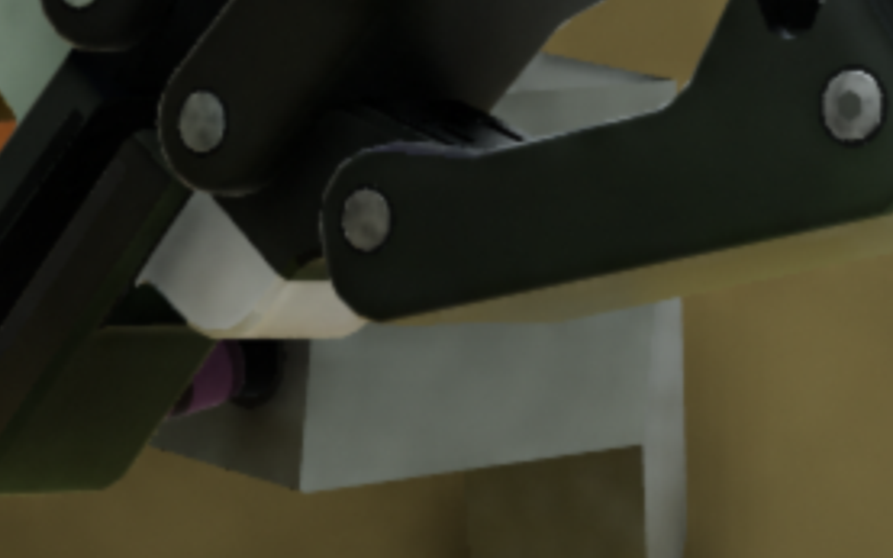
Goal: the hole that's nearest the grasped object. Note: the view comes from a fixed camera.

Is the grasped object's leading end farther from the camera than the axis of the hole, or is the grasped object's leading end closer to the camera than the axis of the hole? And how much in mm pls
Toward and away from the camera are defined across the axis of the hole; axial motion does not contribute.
0.2 mm farther

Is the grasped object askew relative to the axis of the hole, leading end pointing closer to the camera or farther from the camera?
closer

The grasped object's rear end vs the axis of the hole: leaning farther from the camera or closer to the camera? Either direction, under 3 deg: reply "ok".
farther

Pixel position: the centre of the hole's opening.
[245, 351]

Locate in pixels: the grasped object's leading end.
[222, 358]

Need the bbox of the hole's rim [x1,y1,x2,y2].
[213, 305, 277, 397]

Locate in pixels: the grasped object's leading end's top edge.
[213, 319]

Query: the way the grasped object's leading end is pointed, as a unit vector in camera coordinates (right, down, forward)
[0.76, -0.24, 0.61]

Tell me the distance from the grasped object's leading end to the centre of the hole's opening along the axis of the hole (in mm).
2.8

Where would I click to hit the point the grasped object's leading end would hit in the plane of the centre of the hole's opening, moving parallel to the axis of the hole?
[244, 356]
